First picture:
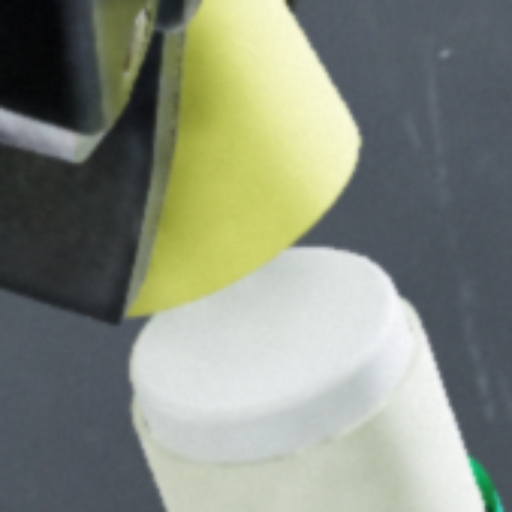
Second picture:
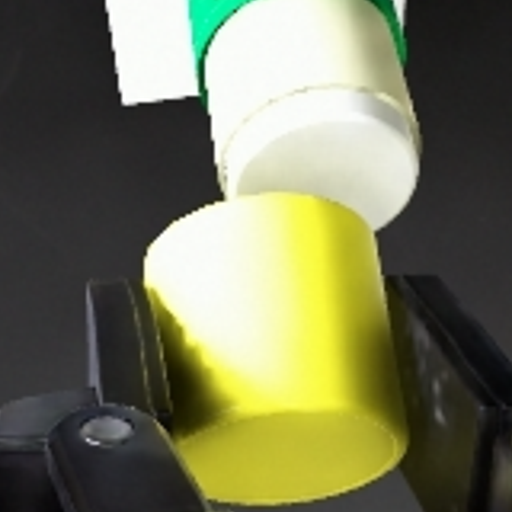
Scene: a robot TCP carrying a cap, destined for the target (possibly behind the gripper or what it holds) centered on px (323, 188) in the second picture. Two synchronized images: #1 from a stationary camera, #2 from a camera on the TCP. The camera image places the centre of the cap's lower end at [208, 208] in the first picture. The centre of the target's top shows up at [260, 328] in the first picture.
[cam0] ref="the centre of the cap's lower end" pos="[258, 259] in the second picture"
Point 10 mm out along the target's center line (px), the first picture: [227, 238]
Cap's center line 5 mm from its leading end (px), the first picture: [182, 165]
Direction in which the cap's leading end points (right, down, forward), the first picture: [0.44, 0.76, 0.48]
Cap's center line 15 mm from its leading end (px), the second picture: [271, 359]
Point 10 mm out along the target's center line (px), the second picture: [334, 242]
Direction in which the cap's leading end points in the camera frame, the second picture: [-0.03, -0.87, 0.49]
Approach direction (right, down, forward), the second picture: [0.00, -0.77, 0.64]
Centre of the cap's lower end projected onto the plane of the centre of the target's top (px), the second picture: [253, 221]
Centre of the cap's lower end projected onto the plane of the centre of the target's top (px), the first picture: [231, 270]

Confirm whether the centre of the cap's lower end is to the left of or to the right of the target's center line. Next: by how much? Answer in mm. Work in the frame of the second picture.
9.9 mm left

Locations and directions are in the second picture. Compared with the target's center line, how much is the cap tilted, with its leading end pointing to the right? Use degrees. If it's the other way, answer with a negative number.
1

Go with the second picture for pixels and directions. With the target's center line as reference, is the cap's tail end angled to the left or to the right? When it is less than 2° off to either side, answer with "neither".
neither

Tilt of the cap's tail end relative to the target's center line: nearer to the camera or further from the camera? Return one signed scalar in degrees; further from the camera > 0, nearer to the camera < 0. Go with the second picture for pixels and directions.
10

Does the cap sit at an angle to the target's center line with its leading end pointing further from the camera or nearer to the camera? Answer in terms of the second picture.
Nearer

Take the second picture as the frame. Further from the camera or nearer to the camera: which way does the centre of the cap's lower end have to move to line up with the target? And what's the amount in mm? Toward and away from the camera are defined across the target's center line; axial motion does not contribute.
3.9 mm nearer

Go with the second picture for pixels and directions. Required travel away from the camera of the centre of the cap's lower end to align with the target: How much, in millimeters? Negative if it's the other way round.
-3.9

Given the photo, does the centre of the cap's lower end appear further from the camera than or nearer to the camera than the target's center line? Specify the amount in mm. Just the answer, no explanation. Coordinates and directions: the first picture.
10.6 mm further
